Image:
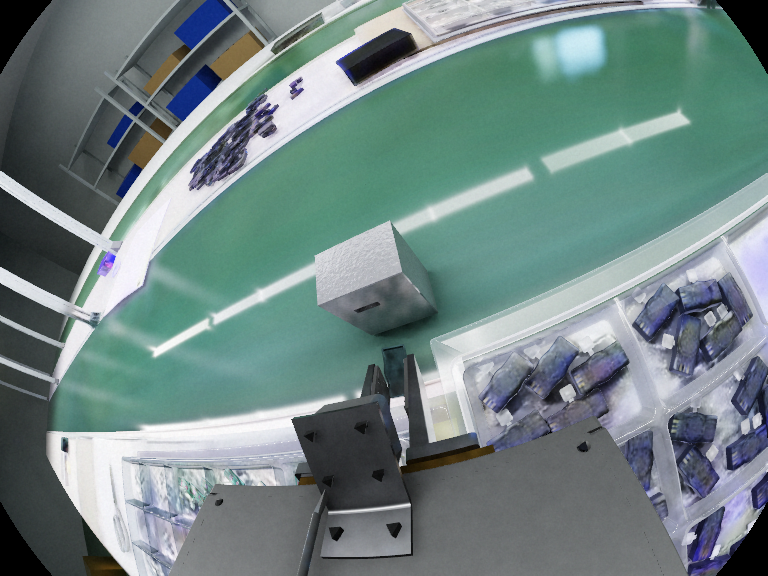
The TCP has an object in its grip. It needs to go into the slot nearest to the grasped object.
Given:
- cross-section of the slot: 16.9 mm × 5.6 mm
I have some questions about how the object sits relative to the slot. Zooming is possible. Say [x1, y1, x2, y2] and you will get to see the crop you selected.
[320, 270, 460, 410]
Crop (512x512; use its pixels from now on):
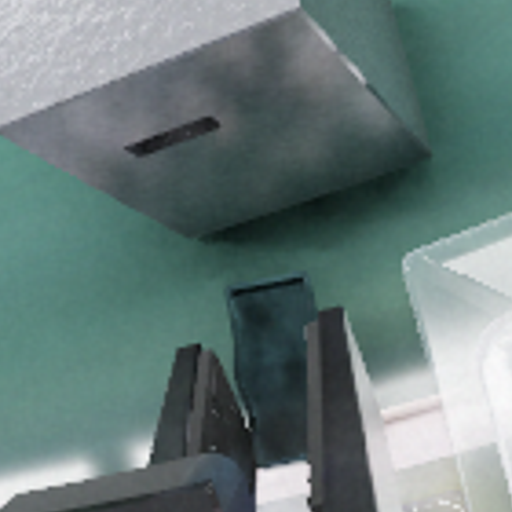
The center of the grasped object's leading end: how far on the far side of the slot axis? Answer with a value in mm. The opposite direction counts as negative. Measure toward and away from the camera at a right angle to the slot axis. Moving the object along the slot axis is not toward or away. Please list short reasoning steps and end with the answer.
Leading end at [266, 281], slot at [173, 137]
Gap along the axis ≈ 22.4 mm
Pushed straight in, it lands at [245, 168]
Its miss has a component of 42.5 px farther from the camera
Scale that way ≈ 2.38 px/mm
Offset = 42.5 / 2.38 = 17.9 mm
Final answer: 17.9
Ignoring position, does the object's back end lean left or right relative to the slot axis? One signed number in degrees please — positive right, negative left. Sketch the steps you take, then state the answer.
Leading end at [266, 281]
30 mm back along its center line: [299, 446]
If it were straight, that would be at [297, 447]
The difference has a component of 1.8 px right
At about 5.99 px/mm, that's 1.8 / 5.99 = 0.3 mm
Its back end leans asin(0.3 / 30) = 1° that way, so its leading end points left
Final answer: 1
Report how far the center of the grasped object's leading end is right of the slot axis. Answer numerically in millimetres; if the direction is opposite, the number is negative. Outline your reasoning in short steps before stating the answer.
Leading end at [266, 281], slot at [173, 137]
Gap along the axis ≈ 22.4 mm
Pushed straight in, it lands at [245, 168]
Its miss has a component of 65.6 px right
Scale that way ≈ 5.67 px/mm
Offset = 65.6 / 5.67 = 11.6 mm
Final answer: 11.6
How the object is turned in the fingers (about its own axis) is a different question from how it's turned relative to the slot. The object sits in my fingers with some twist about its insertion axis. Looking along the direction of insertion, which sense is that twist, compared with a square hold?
Clockwise
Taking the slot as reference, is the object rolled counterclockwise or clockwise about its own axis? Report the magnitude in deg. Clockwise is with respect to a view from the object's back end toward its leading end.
Clockwise, 22 degrees
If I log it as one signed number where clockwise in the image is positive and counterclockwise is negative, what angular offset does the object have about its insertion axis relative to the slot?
22°
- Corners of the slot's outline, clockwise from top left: [122, 147], [209, 115], [224, 126], [138, 158]
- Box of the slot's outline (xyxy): [122, 115, 224, 158]
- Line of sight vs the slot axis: 64 degrees
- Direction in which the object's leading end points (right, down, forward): [-0.17, -0.85, 0.50]
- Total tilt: 1 degree
